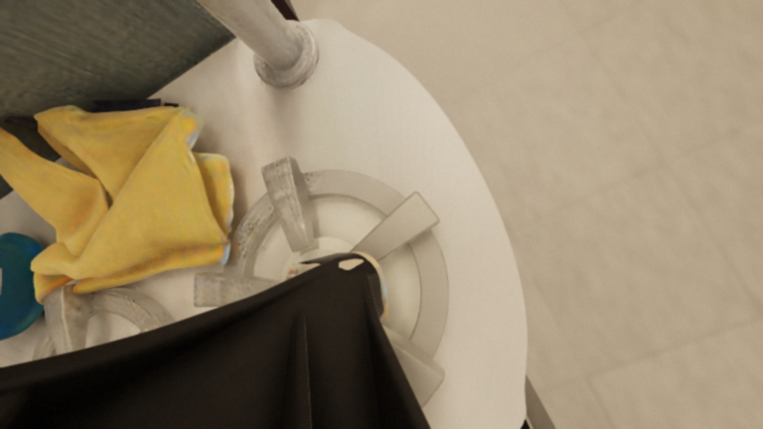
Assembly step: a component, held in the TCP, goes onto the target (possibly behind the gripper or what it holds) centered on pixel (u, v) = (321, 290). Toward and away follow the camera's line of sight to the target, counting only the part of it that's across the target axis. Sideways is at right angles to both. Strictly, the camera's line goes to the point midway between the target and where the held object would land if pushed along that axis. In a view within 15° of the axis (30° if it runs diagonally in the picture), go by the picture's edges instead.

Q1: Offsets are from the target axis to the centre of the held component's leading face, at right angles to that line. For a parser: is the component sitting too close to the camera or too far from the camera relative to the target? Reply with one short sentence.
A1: It is too close to the camera.
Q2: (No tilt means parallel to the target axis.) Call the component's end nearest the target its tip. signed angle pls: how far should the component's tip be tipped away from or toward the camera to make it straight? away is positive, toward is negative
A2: +28°
